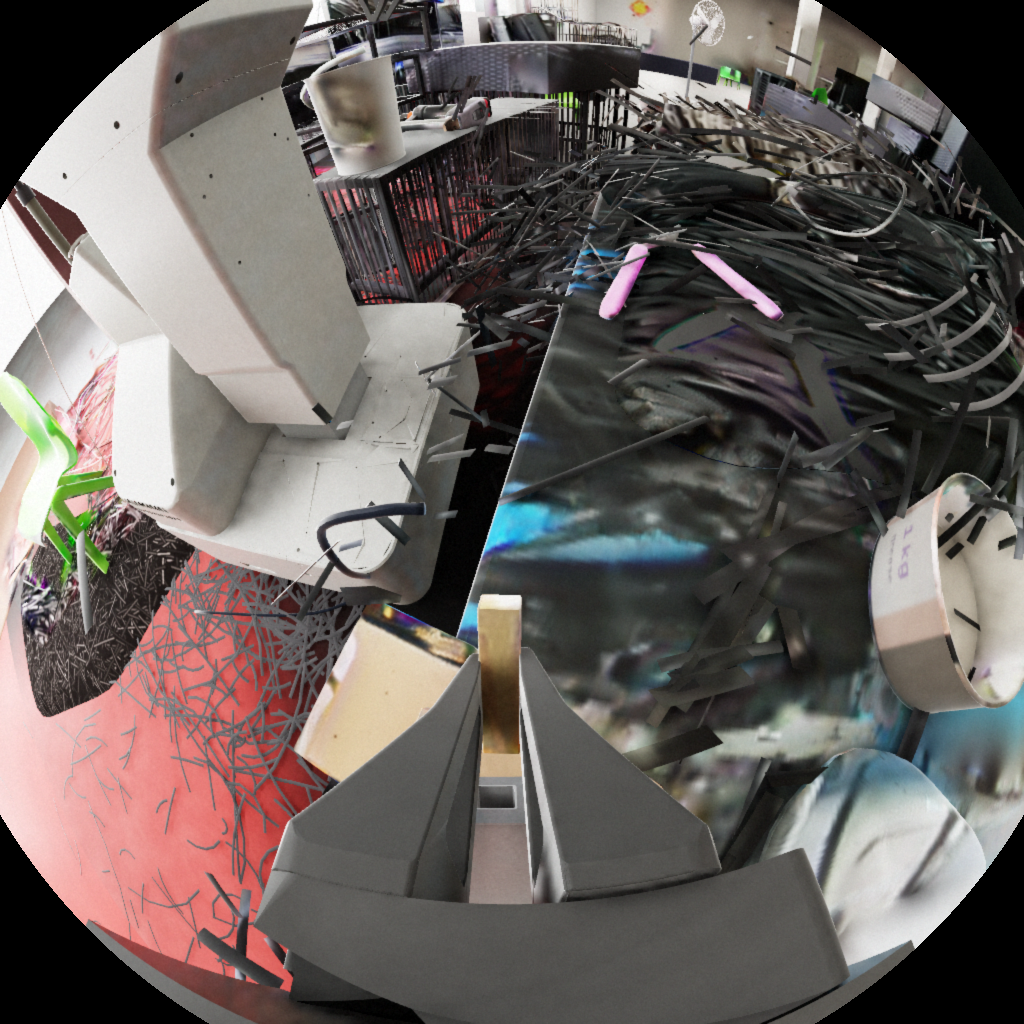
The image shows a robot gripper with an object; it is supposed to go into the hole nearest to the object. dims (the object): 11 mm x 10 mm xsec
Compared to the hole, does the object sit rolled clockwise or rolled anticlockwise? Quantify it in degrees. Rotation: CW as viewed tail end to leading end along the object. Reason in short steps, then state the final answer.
Across its leading end, its midline runs from (484, 743) to (520, 744)
Matched to the hole, that would run from (483, 744) to (520, 743)
So it's rolled about 2° clockwise
Final answer: clockwise, 2°

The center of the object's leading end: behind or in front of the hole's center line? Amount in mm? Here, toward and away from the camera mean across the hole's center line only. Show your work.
Leading end at (501, 744), hole at (495, 796)
Gap along the axis ≈ 16.6 mm
Pushed straight in, it lands at (503, 783)
Its miss has a component of 13.2 px away from the viewer
Scale that way ≈ 1.94 px/mm
Offset = 13.2 / 1.94 = 6.8 mm
Final answer: behind, 6.8 mm

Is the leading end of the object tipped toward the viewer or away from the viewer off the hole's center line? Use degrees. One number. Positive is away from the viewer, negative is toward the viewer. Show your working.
If it were straight, the object would be seen about 55° from end-on
It's seen about 50° from end-on
Its tail end leans 55 - 50 = 5° toward the viewer, so its leading end points away from the viewer
Final answer: 5

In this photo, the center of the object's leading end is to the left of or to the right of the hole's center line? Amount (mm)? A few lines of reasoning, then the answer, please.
Leading end at (501, 744), hole at (495, 796)
Gap along the axis ≈ 16.6 mm
Pushed straight in, it lands at (503, 783)
Its miss has a component of 8.2 px to the right
Scale that way ≈ 3.18 px/mm
Offset = 8.2 / 3.18 = 2.6 mm
Final answer: right, 2.6 mm
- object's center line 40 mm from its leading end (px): (500, 629)
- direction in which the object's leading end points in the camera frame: [0.00, 0.99, 0.14]
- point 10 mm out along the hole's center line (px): (494, 773)
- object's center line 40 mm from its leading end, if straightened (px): (499, 624)
